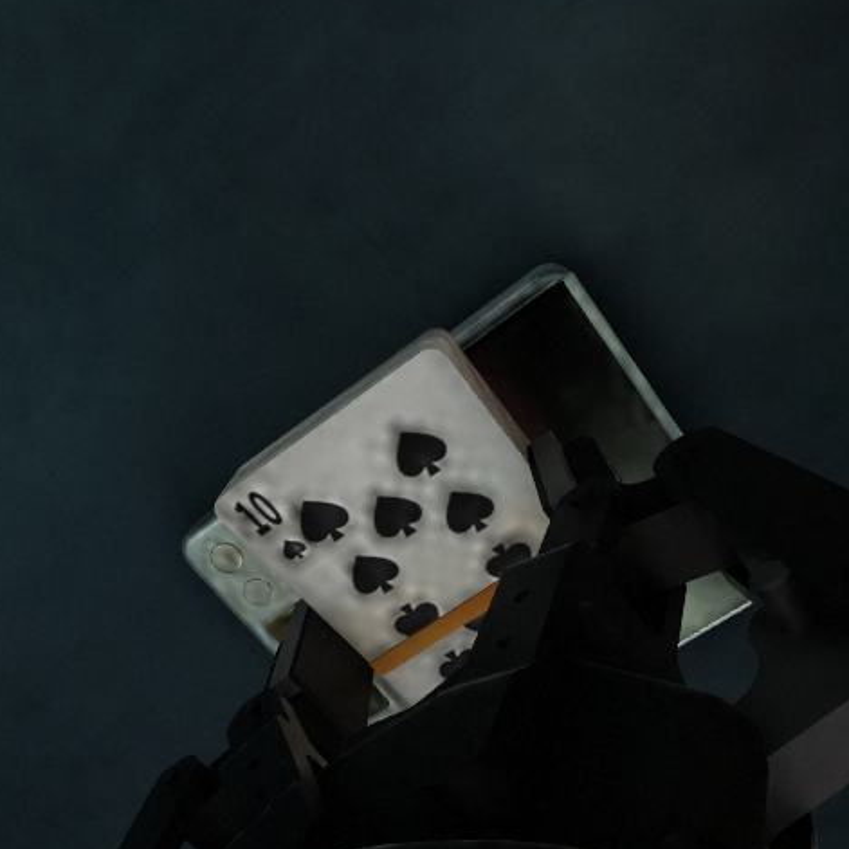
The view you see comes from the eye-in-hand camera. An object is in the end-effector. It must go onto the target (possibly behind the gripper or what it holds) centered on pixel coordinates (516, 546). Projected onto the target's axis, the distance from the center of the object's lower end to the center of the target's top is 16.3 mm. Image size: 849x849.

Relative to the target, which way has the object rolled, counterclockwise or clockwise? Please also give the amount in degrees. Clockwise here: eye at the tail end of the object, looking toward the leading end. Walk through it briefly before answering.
Across its leading end, its midline runs from [349, 598] to [551, 465]
Matched to the target, that would run from [350, 599] to [550, 463]
So it's rolled about 1° clockwise
Answer: 1° clockwise

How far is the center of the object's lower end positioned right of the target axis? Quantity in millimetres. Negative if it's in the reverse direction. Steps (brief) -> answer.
Leading end at [447, 533], target at [516, 546]
Gap along the axis ≈ 16.3 mm
Pushed straight on, it lands at [449, 508]
Its miss has a component of 66.4 px left
Scale that way ≈ 3.9 px/mm
Offset = 66.4 / 3.9 = 17.0 mm
Answer: -17.0

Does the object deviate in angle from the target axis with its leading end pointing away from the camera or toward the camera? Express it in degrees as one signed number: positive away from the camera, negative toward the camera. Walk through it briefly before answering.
If it were straight, the object would be seen about 23° from end-on
It's seen about 32° from end-on
Its tail end leans 32 - 23 = 9° away from the camera, so its leading end points toward the camera
Answer: -9

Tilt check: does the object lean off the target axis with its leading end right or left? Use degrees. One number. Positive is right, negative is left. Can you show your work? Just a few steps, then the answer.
Leading end at [447, 533]
10 mm back along its center line: [451, 556]
If it were straight, that would be at [445, 551]
The difference has a component of 5.2 px right
At about 4.43 px/mm, that's 5.2 / 4.43 = 1.2 mm
Its tail end leans asin(1.2 / 10) = 7° that way, so its leading end points left
Answer: -7

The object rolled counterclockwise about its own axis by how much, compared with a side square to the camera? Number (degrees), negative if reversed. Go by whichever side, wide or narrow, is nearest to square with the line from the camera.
+27

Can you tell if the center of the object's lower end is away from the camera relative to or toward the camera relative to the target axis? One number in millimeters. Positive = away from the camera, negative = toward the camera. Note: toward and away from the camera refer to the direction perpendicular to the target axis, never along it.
-10.8

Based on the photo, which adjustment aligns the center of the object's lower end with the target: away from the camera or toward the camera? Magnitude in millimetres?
10.8 mm away
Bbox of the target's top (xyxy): [250, 273, 779, 763]
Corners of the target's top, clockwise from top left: [250, 509], [570, 273], [779, 582], [473, 763]
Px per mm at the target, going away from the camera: 3.5
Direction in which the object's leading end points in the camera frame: [-0.09, -0.48, 0.87]
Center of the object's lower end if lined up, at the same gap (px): [519, 573]
